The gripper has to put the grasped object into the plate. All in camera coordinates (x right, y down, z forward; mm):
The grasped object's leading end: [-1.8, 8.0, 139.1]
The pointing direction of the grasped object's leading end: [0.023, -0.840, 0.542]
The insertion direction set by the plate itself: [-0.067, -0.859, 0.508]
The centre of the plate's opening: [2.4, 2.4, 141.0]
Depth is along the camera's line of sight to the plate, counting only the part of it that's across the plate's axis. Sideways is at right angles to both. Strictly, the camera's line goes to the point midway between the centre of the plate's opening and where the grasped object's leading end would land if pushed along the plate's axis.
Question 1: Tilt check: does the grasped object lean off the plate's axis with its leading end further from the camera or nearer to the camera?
further
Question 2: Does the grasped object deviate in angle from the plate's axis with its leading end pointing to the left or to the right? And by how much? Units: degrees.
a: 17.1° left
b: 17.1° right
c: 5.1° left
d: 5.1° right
d
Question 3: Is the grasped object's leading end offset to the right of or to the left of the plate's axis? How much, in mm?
left, 5 mm
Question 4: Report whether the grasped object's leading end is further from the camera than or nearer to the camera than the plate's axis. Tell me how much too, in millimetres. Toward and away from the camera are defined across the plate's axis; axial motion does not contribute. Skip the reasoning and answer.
further, 1 mm
